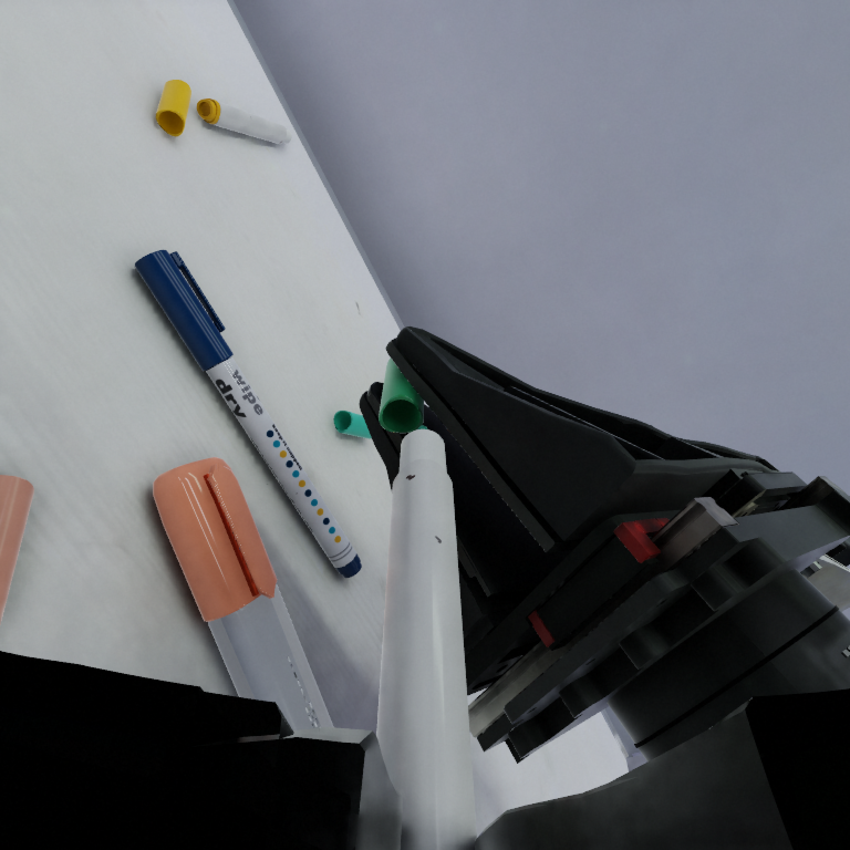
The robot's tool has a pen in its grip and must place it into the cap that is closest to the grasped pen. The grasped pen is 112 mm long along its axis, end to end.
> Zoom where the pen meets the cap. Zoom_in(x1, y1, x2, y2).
zoom_in(330, 280, 590, 540)
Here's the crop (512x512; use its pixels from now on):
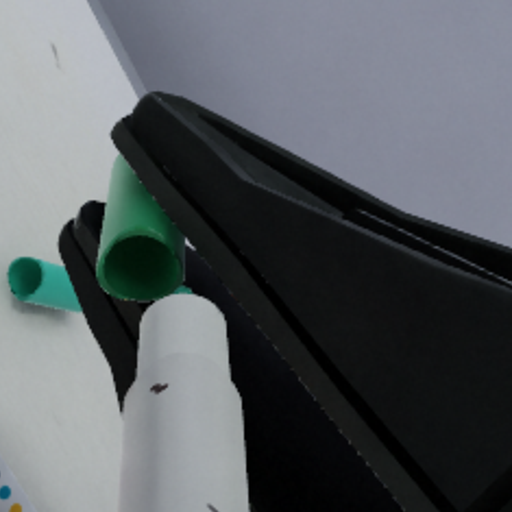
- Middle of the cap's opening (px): (140, 268)
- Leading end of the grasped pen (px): (182, 289)
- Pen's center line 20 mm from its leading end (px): (183, 410)
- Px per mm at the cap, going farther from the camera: 6.3
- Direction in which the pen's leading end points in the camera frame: [-0.01, -0.60, 0.80]
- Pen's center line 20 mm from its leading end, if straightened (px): (181, 398)
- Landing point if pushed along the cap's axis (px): (183, 210)
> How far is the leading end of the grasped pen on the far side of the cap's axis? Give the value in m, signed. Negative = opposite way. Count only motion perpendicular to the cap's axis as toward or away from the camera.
-0.0092
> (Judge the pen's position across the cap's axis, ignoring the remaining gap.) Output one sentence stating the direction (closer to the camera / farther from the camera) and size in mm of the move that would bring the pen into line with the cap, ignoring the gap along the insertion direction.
Move it 9.2 mm farther from the camera.
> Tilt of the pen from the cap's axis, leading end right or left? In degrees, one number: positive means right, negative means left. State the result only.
-1
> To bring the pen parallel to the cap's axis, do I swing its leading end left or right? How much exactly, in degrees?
1° right
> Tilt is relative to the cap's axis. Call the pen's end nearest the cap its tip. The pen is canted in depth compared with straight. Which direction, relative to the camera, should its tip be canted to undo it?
Away from the camera
